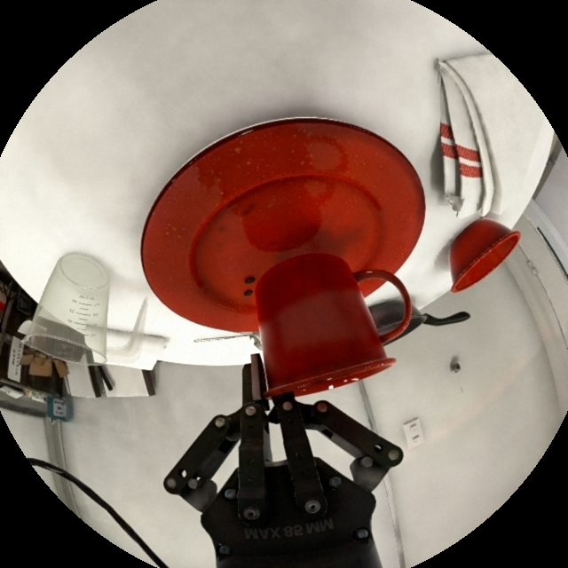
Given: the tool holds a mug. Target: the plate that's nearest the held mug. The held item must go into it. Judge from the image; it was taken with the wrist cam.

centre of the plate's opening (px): [298, 267]
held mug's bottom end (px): [303, 285]
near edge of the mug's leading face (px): [293, 255]
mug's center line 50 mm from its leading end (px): [319, 343]
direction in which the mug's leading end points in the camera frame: [-0.19, -0.82, 0.55]
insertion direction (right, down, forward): [-0.22, -0.83, 0.51]
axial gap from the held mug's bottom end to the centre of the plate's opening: 19.0 mm
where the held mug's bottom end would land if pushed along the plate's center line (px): [297, 266]

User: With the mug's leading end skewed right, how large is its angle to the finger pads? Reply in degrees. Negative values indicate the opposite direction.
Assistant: -0.7

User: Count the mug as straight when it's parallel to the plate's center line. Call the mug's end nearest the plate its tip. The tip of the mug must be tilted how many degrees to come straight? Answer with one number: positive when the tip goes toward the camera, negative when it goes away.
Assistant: +2.4°

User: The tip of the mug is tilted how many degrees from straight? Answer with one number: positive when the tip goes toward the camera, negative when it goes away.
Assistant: -2.4°

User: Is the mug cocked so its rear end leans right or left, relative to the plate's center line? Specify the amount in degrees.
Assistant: left, 1.2°
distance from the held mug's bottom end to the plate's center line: 1.1 mm
